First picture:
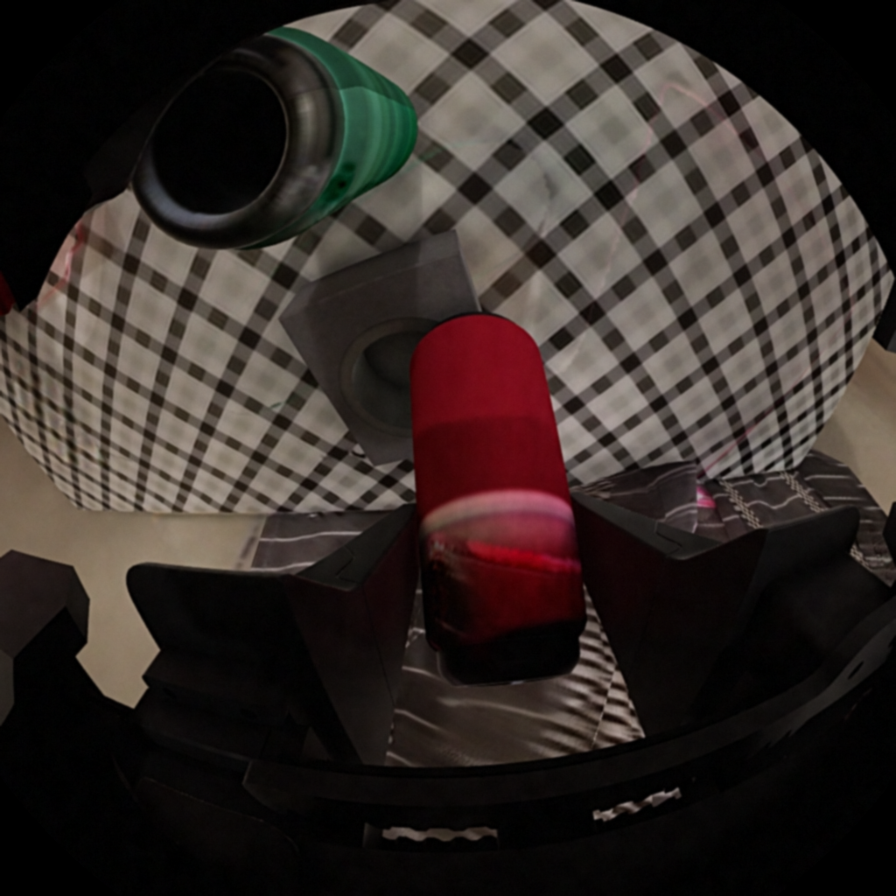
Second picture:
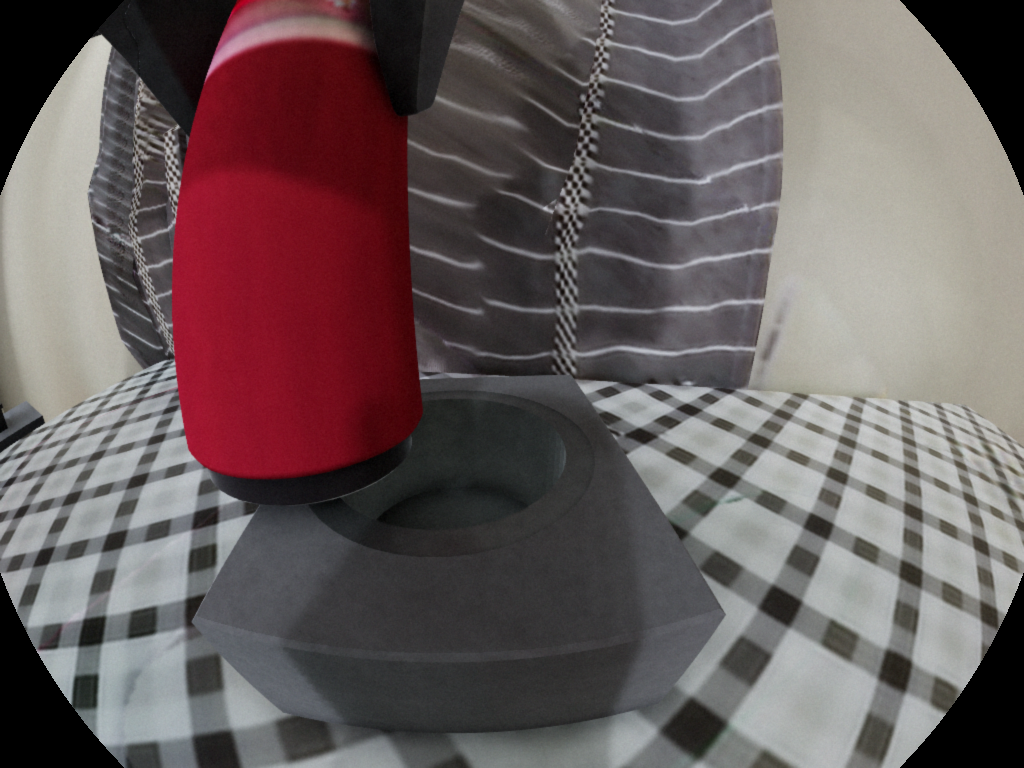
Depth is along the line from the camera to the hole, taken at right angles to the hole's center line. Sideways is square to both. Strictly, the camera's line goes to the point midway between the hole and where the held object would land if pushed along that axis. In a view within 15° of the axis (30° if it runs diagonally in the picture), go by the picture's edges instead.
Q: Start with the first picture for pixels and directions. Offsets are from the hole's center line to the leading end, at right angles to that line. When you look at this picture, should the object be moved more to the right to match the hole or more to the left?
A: left

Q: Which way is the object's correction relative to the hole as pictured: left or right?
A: Left

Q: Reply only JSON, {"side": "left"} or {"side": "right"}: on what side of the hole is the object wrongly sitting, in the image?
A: {"side": "right"}

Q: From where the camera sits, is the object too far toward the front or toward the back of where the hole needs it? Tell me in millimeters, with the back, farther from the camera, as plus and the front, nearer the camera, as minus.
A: -14.9 mm

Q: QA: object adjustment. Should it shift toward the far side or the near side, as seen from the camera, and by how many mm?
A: Far side, 14.9 mm

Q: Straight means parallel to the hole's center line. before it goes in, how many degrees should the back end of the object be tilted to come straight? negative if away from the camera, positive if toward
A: +7°
